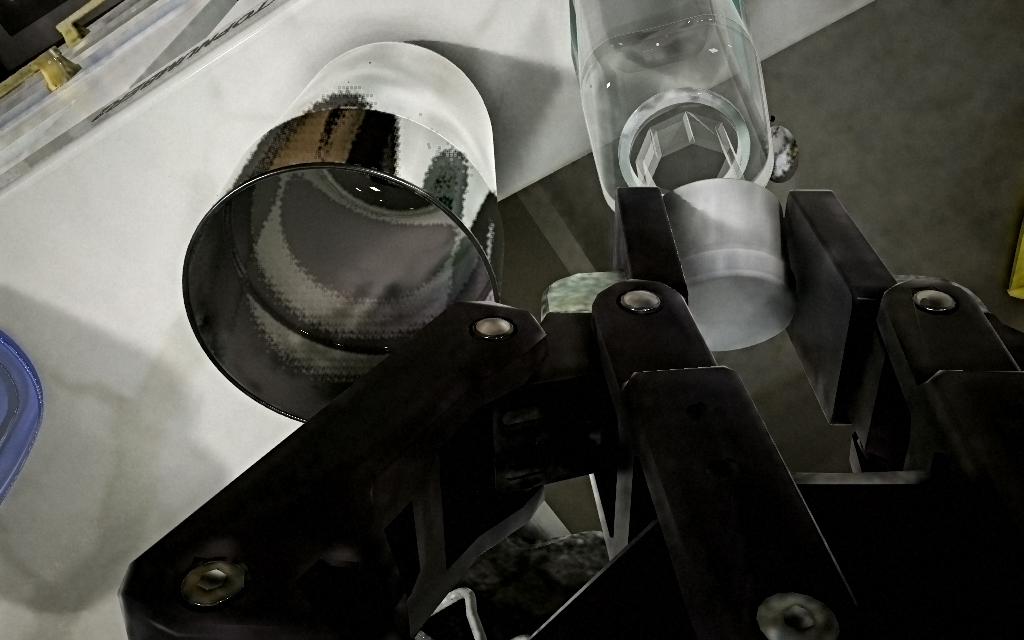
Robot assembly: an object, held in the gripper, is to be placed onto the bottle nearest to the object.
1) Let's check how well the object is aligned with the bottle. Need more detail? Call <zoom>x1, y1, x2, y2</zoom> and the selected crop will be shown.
<zoom>540, 50, 870, 380</zoom>
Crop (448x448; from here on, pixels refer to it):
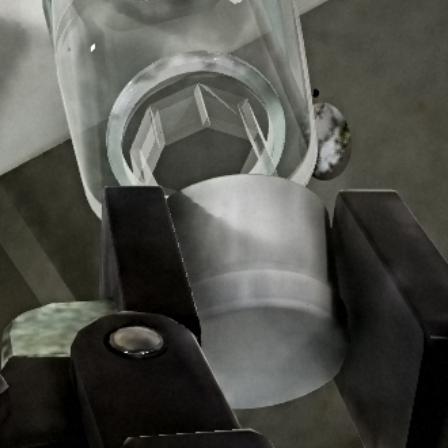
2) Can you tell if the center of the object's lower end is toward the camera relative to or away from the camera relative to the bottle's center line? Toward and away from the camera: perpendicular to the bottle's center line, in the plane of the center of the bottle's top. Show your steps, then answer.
Leading end at (233,232), bottle at (206,181)
Gap along the axis ≈ 10.7 mm
Pushed straight on, it lands at (222,193)
Its miss has a component of 15.7 px away from the camera
Scale that way ≈ 6.84 px/mm
Offset = 15.7 / 6.84 = 2.3 mm
Final answer: away
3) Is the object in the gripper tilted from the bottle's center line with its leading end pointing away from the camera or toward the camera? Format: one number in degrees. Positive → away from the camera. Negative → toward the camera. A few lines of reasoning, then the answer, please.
If it were straight, the object would be seen about 30° from end-on
It's seen about 53° from end-on
Its tail end leans 53 - 30 = 23° away from the camera, so its leading end points toward the camera
Final answer: -23
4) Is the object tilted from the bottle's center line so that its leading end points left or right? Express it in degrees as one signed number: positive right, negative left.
6
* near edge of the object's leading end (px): (214,175)
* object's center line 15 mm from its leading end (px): (246,333)
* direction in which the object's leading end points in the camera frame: [0.00, -0.85, 0.53]
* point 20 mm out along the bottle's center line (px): (225,258)
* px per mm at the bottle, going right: 7.9
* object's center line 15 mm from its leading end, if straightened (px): (250,295)
